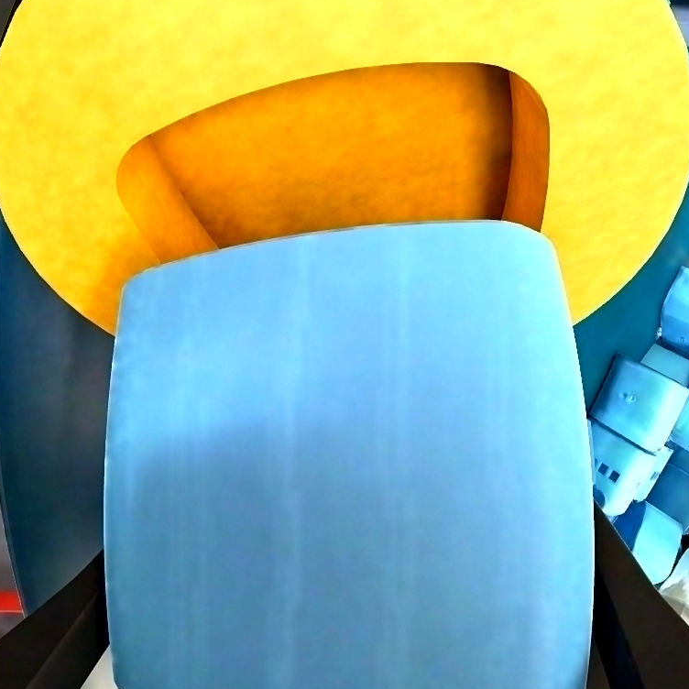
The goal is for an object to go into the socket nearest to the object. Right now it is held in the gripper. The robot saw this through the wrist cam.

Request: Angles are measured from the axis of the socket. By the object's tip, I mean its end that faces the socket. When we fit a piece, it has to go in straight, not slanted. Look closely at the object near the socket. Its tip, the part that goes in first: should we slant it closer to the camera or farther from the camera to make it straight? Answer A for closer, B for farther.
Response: B

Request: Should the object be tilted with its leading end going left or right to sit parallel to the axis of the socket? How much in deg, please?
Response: 1° left

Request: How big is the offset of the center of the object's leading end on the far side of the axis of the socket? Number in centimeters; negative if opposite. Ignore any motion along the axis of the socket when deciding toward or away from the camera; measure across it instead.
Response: 0.98
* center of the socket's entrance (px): (350, 251)
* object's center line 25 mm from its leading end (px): (355, 449)
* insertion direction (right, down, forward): [-0.01, -0.88, 0.47]
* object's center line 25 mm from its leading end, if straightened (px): (356, 445)
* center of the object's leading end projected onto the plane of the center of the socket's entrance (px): (348, 281)
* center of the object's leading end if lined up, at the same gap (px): (353, 297)
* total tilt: 11°
